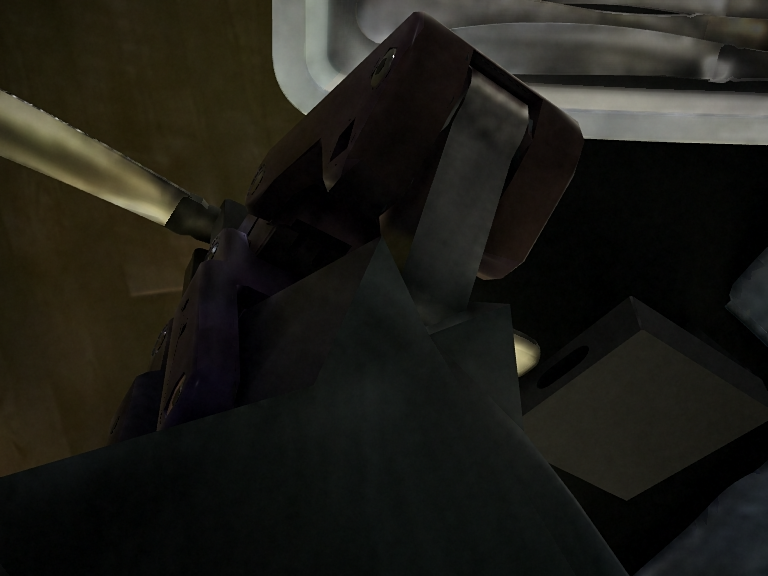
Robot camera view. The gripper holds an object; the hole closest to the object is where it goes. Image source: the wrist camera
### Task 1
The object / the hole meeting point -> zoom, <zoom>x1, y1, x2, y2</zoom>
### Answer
<zoom>450, 290, 610, 450</zoom>
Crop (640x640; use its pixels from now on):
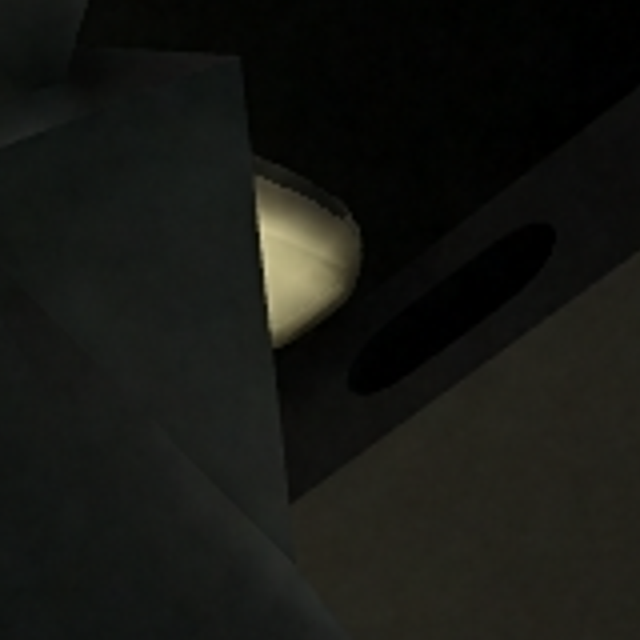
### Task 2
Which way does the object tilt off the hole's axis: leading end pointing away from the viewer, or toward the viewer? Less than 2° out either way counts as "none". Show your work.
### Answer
If it were straight, the object would be seen about 55° from end-on
It's seen about 50° from end-on
Its rear end leans 55 - 50 = 5° toward the viewer, so its leading end points away from the viewer
=> away
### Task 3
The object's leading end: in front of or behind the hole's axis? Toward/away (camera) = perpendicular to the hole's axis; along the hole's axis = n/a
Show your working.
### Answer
Leading end at (323, 310), hole at (448, 310)
Gap along the axis ≈ 2.8 mm
Pushed straight in, it lands at (349, 325)
Its miss has a component of 79.0 px away from the viewer
Scale that way ≈ 7.93 px/mm
Offset = 79.0 / 7.93 = 10.0 mm
=> behind
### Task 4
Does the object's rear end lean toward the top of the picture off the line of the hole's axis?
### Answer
no
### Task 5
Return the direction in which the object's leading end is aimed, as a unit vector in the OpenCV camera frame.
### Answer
[0.81, 0.37, 0.46]
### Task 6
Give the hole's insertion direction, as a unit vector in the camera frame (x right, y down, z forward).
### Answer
[0.81, 0.45, 0.37]
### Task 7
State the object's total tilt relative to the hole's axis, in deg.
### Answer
7
